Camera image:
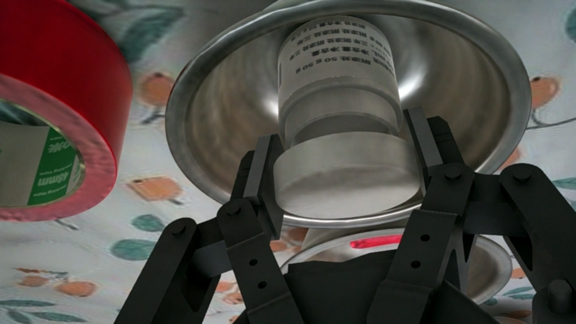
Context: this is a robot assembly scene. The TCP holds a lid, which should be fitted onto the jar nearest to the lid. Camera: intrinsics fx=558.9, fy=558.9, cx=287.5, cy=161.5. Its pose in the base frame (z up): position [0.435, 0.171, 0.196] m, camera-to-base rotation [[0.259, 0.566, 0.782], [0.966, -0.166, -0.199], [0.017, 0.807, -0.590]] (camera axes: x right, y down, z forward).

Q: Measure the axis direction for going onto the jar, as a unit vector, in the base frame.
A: [0.00, 0.00, -1.00]
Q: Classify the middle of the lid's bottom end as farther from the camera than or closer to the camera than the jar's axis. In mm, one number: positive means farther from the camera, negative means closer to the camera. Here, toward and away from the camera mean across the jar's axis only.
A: -3.0
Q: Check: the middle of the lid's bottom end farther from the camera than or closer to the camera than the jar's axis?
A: closer
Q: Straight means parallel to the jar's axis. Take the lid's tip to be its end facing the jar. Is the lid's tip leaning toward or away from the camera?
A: It's leaning toward the camera.
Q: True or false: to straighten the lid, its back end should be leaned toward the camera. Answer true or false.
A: true
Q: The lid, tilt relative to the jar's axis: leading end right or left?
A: left
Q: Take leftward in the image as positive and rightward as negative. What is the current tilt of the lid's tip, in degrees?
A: 2°
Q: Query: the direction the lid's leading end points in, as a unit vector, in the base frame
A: [-0.21, 0.00, -0.98]
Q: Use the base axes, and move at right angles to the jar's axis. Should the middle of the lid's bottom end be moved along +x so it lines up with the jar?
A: yes
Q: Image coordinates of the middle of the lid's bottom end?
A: [343, 164]
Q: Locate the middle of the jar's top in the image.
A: [342, 148]
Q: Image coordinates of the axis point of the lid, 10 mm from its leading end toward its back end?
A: [346, 189]
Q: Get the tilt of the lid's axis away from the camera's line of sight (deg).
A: 66 degrees
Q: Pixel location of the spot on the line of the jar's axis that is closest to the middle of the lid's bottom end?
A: [344, 168]
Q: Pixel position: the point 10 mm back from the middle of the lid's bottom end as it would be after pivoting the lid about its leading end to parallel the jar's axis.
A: [345, 187]
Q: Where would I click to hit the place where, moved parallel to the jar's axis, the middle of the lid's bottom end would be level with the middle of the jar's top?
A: [341, 144]
